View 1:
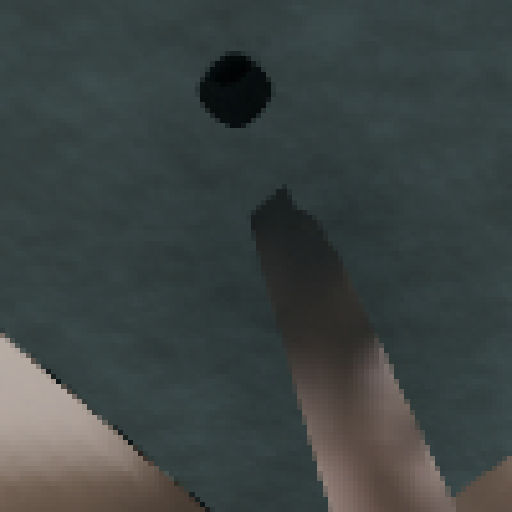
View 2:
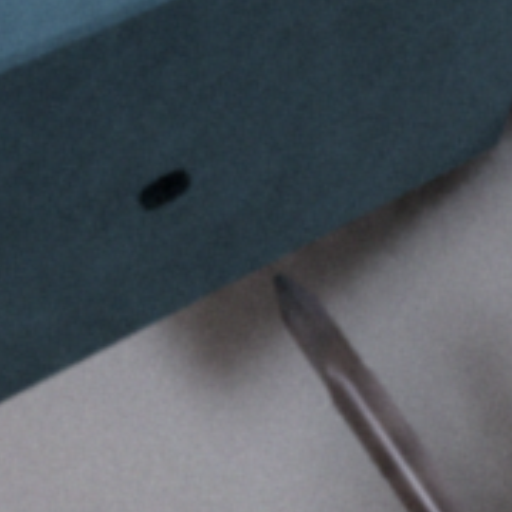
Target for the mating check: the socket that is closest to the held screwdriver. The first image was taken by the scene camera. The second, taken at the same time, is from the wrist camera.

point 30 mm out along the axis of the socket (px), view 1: (278, 236)
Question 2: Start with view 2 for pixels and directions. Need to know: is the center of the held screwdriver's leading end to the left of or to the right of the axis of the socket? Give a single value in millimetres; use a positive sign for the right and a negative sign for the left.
4
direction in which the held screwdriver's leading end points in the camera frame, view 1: [-0.19, -0.47, 0.86]
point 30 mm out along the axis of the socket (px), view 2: (337, 440)
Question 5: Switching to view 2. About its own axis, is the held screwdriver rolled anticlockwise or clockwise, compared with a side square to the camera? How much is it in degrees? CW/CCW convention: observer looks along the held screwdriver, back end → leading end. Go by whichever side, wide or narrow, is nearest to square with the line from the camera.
Hard to tell from this view: somewhere between 33° clockwise and 4° clockwise. A closer look or another angle would help.
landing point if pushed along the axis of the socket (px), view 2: (207, 177)
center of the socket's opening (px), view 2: (164, 190)
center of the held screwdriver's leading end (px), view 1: (275, 198)
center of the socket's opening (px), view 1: (235, 91)
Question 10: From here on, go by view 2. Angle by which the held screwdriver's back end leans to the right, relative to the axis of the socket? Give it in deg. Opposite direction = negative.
0
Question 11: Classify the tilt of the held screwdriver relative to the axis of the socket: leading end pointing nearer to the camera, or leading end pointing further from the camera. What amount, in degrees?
1° further
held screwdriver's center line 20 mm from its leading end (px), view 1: (320, 317)
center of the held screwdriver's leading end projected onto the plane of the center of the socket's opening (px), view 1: (259, 145)
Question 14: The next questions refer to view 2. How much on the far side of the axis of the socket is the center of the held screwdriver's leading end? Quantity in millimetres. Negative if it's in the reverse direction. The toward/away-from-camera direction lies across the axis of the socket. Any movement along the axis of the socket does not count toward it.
3
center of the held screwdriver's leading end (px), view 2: (276, 276)
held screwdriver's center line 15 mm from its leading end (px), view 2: (361, 398)
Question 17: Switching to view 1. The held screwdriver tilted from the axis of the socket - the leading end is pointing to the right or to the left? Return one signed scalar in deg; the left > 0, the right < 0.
1
